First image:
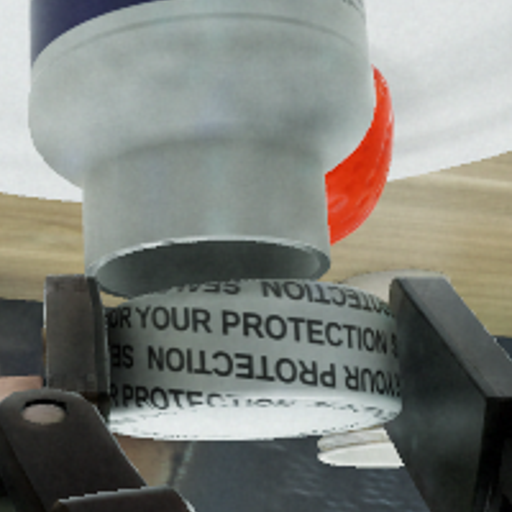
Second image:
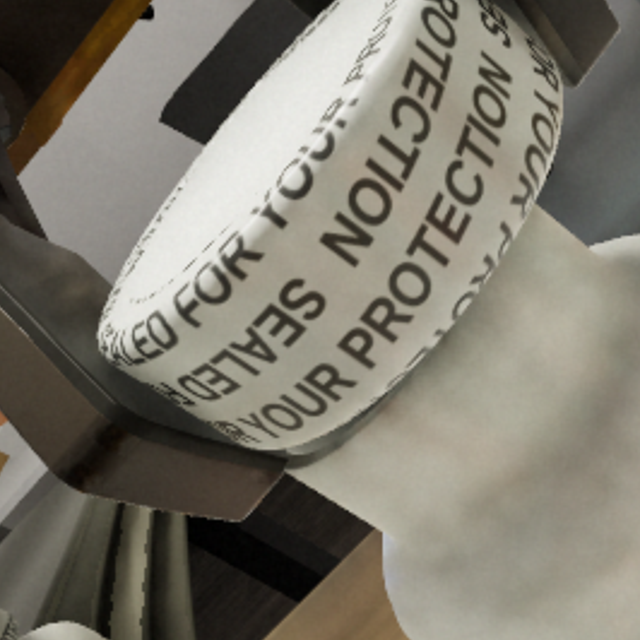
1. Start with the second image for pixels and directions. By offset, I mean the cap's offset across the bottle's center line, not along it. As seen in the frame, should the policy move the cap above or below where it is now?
Below

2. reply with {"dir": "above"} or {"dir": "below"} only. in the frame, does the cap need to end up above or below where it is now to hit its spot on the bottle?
{"dir": "below"}

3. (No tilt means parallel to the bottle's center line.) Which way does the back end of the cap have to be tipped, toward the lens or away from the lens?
Away from the lens

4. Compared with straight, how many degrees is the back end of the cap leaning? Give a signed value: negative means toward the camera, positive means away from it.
-2°

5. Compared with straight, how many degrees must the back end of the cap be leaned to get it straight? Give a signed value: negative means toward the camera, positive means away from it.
+2°

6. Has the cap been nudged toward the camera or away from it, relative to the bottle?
Toward it
